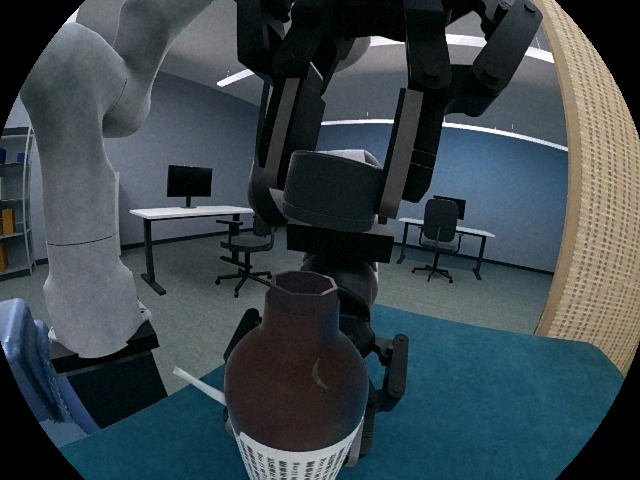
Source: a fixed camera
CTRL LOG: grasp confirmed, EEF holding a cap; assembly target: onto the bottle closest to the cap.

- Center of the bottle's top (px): (303, 281)
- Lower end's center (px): (326, 217)
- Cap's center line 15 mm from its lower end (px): (336, 171)
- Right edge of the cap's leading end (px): (371, 226)
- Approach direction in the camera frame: [-0.09, 0.98, 0.19]
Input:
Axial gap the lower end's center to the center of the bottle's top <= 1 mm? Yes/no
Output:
No
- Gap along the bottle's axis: 23.2 mm
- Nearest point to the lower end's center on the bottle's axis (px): (308, 215)
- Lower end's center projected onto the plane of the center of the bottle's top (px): (320, 285)
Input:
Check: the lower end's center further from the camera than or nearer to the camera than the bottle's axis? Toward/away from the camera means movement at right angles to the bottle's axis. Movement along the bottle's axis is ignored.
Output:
Nearer
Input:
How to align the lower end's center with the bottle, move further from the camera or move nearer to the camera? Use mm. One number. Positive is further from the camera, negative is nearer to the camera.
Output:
2.2
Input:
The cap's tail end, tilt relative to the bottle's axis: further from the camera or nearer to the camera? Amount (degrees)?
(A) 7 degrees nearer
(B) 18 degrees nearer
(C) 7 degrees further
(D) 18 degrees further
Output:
A
